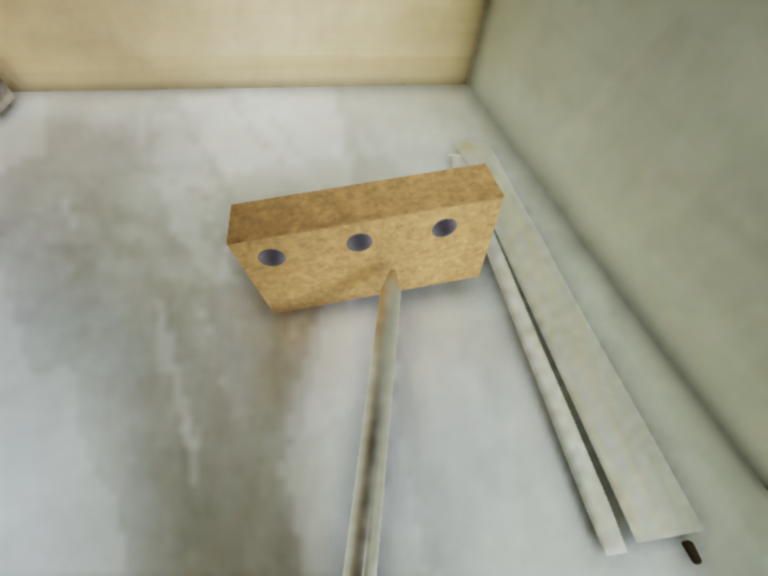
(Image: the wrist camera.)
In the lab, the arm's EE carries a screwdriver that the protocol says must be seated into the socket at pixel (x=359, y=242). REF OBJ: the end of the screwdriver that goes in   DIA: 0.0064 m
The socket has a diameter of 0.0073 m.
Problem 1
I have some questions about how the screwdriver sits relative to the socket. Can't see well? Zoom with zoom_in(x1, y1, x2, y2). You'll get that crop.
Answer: zoom_in(290, 190, 450, 350)
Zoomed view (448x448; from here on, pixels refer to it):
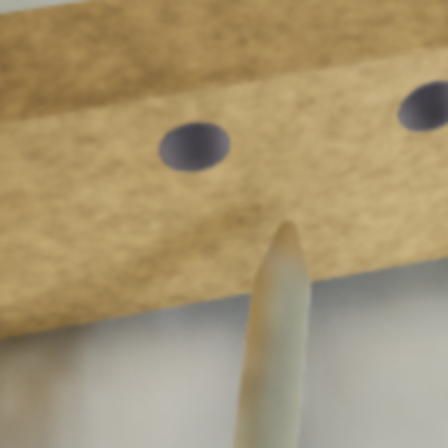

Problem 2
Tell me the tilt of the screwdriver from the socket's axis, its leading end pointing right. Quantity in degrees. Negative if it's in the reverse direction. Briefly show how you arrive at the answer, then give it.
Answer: Leading end at (288, 226)
20 mm back along its center line: (272, 378)
If it were straight, that would be at (325, 378)
The difference has a component of 52.3 px left
At about 9.71 px/mm, that's 52.3 / 9.71 = 5.4 mm
Its back end leans asin(5.4 / 20) = 16° that way, so its leading end points right
=> 16

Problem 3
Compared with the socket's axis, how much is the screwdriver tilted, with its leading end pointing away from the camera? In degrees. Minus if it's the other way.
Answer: 3

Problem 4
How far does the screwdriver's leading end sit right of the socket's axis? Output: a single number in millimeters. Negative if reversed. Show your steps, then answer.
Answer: Leading end at (288, 226), socket at (194, 147)
Gap along the axis ≈ 6.8 mm
Pushed straight in, it lands at (277, 182)
Its miss has a component of 73.1 px right
Scale that way ≈ 8.65 px/mm
Offset = 73.1 / 8.65 = 8.5 mm
=> 8.5

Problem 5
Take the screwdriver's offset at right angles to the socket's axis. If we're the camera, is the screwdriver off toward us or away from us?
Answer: away from us

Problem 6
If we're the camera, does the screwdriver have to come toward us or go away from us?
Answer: toward us
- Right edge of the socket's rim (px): (227, 140)
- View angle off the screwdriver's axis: 52°
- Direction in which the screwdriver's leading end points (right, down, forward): [0.10, -0.81, 0.58]
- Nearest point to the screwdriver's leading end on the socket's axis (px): (203, 194)
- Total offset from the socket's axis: 12.3 mm
